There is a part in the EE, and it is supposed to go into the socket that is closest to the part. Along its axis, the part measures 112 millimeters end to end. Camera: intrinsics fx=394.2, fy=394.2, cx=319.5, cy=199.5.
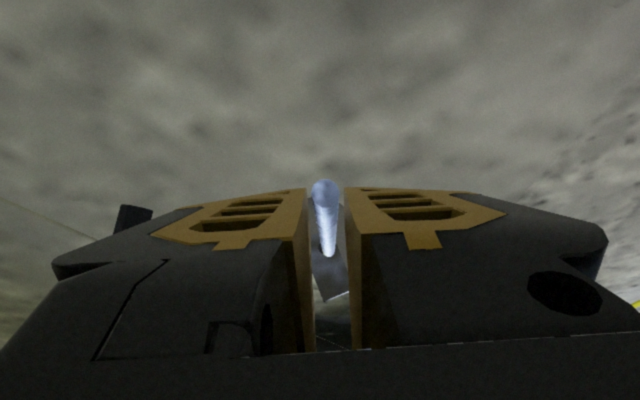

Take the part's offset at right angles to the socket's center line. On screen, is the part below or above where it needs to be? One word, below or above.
below
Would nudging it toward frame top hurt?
No
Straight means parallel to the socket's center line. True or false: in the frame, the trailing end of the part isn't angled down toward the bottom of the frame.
True
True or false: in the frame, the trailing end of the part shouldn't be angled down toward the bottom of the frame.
False
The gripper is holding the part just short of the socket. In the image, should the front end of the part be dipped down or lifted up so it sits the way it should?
up
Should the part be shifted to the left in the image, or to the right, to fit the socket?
It should be shifted to the left.
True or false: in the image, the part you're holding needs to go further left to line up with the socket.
True
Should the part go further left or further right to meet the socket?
left
